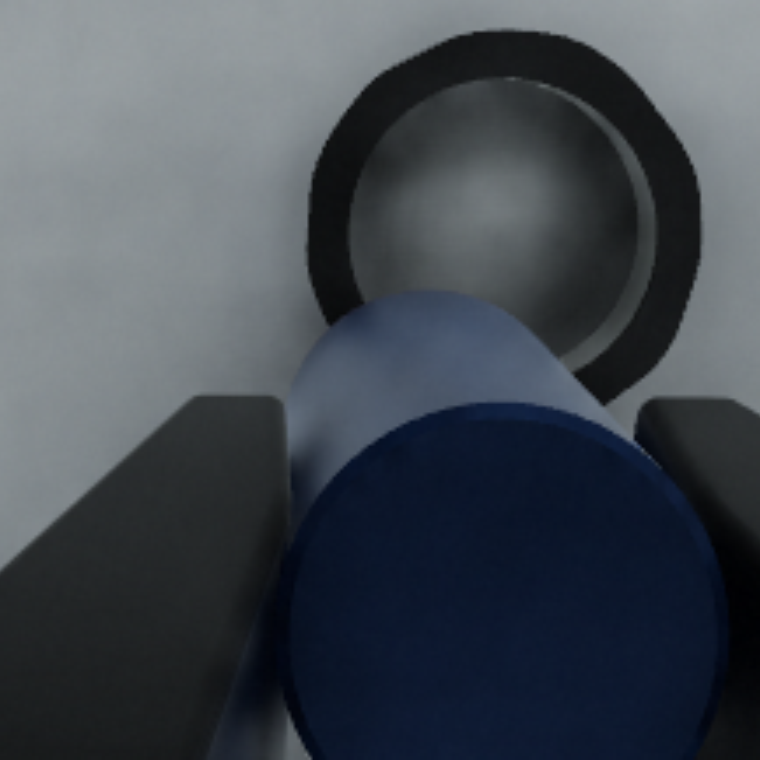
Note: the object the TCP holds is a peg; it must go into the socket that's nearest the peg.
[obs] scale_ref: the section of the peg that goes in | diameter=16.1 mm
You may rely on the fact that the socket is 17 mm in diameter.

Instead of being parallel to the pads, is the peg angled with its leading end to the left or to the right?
Right
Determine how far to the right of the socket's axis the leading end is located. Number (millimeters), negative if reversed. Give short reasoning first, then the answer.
Leading end at x=428, y=436, socket at x=504, y=233
Gap along the axis ≈ 0.2 mm
Pushed straight in, it lands at x=428, y=435
Its miss has a component of 76.6 px to the left
Scale that way ≈ 18.22 px/mm
Offset = 76.6 / 18.22 = 4.2 mm
Final answer: -4.2
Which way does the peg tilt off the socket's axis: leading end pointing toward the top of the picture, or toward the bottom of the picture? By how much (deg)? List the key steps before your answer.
Leading end at x=428, y=436
30 mm back along its center line: x=464, y=529
If it were straight, that would be at x=472, y=534
The difference has a component of 5.0 px toward the top of the picture
At about 23.72 px/mm, that's 5.0 / 23.72 = 0.2 mm
Its back end leans asin(0.2 / 30) = 0° that way
Final answer: 0°
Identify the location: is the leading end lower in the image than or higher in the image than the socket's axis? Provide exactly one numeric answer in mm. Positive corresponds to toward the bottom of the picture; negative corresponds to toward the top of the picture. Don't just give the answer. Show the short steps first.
Leading end at x=428, y=436, socket at x=504, y=233
Gap along the axis ≈ 0.2 mm
Pushed straight in, it lands at x=428, y=435
Its miss has a component of 201.8 px toward the bottom of the picture
Scale that way ≈ 18.39 px/mm
Offset = 201.8 / 18.39 = 11.0 mm
Final answer: 11.0
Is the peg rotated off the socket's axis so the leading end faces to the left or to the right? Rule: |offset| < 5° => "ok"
ok
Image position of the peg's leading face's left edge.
x=281, y=436
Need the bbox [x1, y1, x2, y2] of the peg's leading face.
[283, 289, 574, 584]
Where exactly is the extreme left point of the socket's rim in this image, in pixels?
x=347, y=233
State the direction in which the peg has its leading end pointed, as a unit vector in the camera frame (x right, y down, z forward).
[0.00, 0.07, 1.00]
